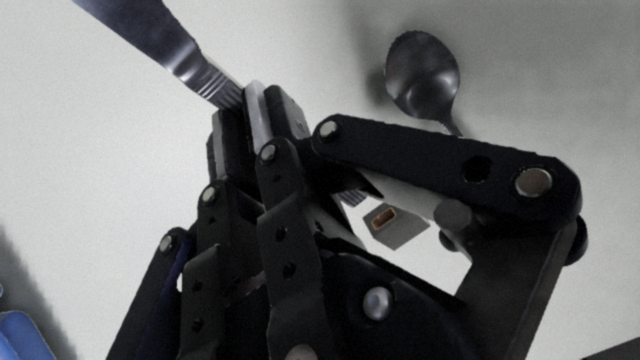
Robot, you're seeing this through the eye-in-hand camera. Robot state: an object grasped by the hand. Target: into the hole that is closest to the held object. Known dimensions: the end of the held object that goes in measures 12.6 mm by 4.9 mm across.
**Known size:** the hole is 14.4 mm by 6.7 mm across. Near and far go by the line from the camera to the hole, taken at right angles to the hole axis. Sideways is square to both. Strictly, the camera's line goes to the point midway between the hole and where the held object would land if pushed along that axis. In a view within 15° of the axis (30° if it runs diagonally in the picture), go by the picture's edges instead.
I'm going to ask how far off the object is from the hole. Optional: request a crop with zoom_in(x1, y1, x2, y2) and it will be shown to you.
zoom_in(320, 160, 420, 260)
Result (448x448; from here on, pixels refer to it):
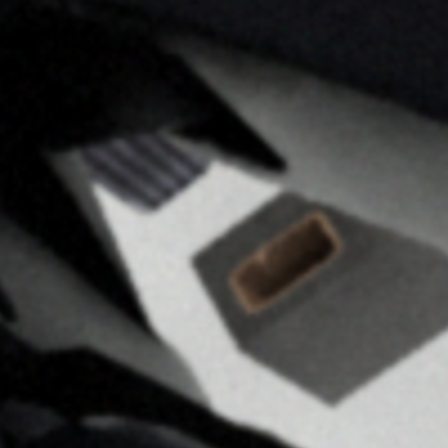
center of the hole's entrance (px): (284, 262)
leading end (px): (174, 180)
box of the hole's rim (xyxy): [231, 213, 338, 311]
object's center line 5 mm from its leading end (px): (156, 166)
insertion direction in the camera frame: [0.54, 0.38, 0.75]
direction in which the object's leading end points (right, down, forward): [0.53, 0.40, 0.75]
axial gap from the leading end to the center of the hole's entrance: 24 mm
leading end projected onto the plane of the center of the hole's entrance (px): (254, 238)
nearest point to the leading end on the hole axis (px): (205, 205)
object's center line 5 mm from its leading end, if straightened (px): (156, 166)

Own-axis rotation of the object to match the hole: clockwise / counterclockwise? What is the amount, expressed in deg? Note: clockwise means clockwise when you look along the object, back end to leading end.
clockwise, 1.4°

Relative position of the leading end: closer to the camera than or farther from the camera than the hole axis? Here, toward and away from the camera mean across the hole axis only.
farther

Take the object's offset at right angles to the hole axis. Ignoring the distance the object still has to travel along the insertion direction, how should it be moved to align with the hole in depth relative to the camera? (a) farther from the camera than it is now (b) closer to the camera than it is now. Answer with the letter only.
b

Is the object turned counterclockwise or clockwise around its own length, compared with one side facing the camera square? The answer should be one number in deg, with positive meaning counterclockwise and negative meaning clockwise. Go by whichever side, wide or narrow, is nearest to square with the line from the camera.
-16.9
